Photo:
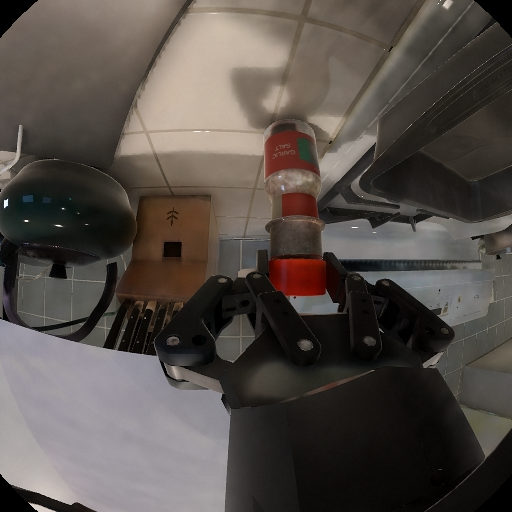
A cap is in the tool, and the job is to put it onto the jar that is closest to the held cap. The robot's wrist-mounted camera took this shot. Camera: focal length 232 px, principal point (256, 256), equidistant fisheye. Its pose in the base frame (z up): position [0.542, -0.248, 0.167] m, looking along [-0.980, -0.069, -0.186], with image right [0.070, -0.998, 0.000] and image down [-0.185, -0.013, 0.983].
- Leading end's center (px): (296, 261)
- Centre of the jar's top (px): (296, 258)
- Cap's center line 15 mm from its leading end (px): (296, 282)
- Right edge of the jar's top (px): (323, 257)
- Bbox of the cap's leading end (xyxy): [266, 258, 325, 264]
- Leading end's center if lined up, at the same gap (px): (296, 261)
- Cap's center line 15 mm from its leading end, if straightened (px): (296, 282)
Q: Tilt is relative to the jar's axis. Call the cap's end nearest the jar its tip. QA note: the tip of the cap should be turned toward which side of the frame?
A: Left
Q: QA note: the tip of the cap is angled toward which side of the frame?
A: Right
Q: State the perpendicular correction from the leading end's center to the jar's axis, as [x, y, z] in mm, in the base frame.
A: [1.9, 0.1, 0.0]
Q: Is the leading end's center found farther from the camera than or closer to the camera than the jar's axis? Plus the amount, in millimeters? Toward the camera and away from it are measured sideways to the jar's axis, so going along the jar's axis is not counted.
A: Hard to tell from this view: somewhere between 7.0 mm closer and 11.0 mm farther. I'd look again from closer, or from another side.
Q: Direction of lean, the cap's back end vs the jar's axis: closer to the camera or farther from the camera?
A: Farther
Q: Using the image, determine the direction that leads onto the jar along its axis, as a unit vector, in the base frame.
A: [0.00, 0.00, -1.00]
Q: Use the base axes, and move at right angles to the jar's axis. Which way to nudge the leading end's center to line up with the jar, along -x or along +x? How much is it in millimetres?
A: Hard to tell from this view: probably between 6.0 mm -x and 5.0 mm +x. I'd look again from closer, or from another side.
